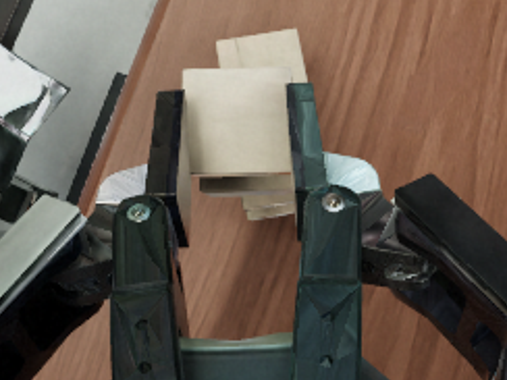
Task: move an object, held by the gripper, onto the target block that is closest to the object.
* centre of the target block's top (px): (248, 140)
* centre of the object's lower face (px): (240, 126)
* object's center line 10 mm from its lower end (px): (238, 121)
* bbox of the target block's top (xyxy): [196, 87, 301, 193]
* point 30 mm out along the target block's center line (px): (243, 125)
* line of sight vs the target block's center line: 8 deg
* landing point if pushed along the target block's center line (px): (241, 129)
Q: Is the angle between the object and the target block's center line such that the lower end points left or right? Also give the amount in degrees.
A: 0 deg
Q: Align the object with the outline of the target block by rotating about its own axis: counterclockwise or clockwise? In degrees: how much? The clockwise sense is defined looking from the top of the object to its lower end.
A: counterclockwise, 1 deg
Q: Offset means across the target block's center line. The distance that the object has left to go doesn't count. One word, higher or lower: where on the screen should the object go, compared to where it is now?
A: lower
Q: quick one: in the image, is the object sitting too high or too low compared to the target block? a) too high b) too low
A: a
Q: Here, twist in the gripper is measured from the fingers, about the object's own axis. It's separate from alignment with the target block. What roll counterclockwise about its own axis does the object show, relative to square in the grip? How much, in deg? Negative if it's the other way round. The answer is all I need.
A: -2
